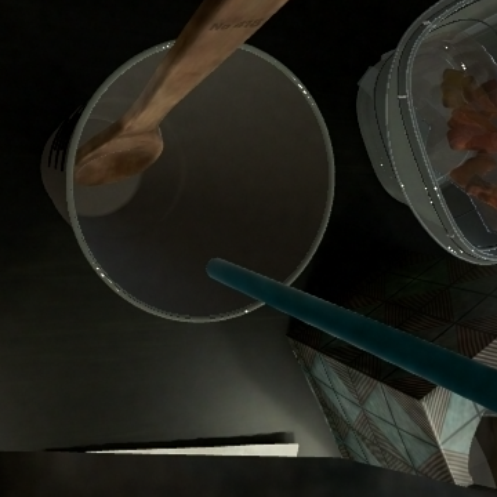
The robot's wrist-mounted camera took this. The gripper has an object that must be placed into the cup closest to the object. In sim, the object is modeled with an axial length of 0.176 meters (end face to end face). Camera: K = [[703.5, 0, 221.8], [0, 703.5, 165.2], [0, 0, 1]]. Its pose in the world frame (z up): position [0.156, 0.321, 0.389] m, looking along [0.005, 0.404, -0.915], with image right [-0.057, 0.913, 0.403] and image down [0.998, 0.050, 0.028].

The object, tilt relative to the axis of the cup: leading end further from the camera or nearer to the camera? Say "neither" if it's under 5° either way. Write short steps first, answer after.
If it were straight, the object would be seen about 25° from end-on
It's seen about 26° from end-on
Its rear end leans 26 - 25 = 1° further from the camera, so its leading end points nearer to the camera
Answer: neither
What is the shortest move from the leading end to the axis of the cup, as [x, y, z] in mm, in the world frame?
[-29.5, -2.1, 0.0]
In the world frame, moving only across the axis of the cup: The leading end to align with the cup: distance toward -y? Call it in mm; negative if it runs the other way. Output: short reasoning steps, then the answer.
Move toward the bottom of the picture ≈ -28.3 mm, along [0.98, -0.22, 0.00]
Move further from the camera ≈ -8.5 mm, along [0.22, 0.98, 0.00]
y: -28.3 × -0.22 + -8.5 × 0.98 = -2.1 mm
Answer: 2.1
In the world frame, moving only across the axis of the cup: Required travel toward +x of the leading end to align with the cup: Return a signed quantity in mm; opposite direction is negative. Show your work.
Move toward the bottom of the picture ≈ -28.3 mm, along [0.98, -0.22, 0.00]
Move further from the camera ≈ -8.5 mm, along [0.22, 0.98, 0.00]
x: -28.3 × 0.98 + -8.5 × 0.22 = -29.6 mm
Answer: -29.6
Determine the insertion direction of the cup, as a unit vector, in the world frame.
[0.00, 0.00, -1.00]
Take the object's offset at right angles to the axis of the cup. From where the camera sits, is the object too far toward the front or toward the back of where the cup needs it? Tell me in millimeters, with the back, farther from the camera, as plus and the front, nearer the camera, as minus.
+8.5 mm
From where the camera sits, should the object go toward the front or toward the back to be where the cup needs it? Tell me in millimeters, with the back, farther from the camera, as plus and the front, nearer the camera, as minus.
-8.5 mm
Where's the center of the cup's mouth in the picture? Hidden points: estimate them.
(212, 180)
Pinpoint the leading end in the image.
(214, 267)
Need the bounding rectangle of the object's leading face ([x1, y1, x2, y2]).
[205, 257, 224, 278]
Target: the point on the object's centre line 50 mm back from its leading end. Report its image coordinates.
(288, 299)
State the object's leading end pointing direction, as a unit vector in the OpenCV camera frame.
[-0.41, -0.04, 0.91]
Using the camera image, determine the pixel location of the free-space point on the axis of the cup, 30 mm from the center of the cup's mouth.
(250, 185)
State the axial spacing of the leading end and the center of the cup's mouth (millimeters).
1.8 mm
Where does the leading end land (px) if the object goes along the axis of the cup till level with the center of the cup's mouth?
(212, 266)
